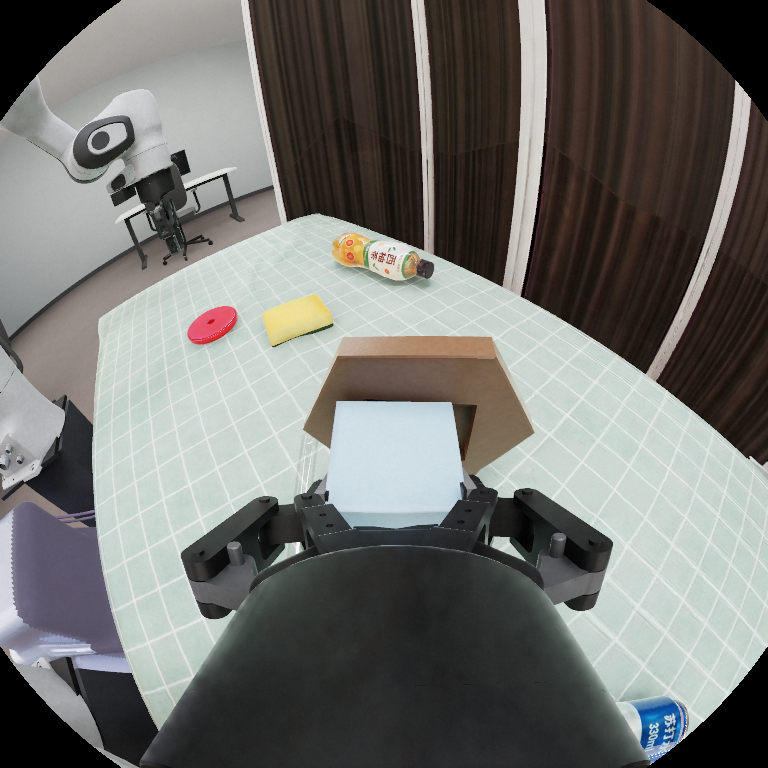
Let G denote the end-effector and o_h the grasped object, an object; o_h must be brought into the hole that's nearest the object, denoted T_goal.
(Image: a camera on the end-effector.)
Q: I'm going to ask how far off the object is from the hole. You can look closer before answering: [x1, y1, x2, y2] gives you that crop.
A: [230, 280, 510, 560]
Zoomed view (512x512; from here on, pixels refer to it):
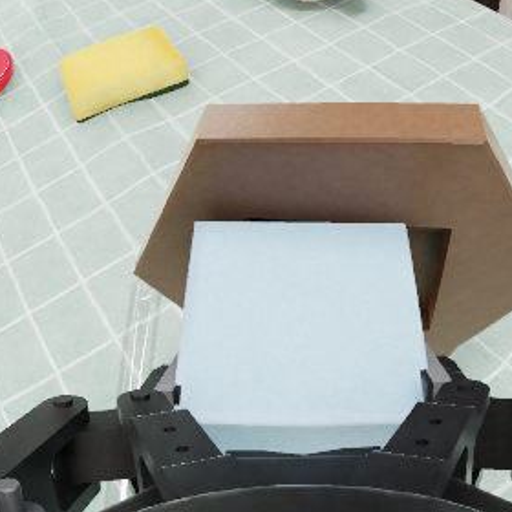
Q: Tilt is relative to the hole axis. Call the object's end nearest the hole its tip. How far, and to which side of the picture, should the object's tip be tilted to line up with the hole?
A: 5° to the right
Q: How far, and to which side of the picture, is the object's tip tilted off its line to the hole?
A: 5° to the left
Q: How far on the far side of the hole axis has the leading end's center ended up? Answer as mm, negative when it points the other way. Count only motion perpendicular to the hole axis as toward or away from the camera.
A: -3.5
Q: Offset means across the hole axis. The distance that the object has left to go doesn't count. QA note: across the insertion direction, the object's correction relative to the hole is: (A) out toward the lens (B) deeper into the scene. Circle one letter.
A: B
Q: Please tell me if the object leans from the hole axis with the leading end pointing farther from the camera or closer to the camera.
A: farther
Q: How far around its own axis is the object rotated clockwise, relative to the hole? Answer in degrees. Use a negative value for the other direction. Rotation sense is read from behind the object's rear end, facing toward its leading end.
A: 1
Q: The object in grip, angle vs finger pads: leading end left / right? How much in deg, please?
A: 1° right
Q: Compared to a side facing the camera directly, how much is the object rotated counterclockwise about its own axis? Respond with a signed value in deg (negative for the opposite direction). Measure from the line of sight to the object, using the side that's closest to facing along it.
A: 2
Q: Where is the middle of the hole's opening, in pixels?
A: (343, 282)
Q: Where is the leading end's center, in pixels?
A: (299, 283)
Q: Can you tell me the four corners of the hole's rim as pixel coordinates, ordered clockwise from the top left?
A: (232, 218), (454, 220), (429, 330), (259, 327)
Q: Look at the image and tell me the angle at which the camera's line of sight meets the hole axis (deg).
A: 57
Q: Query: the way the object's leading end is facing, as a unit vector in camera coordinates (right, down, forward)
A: [0.01, -0.71, 0.71]
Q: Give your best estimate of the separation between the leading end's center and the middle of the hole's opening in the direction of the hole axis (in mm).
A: 4.1
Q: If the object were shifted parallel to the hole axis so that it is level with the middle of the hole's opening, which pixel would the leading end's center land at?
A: (300, 274)
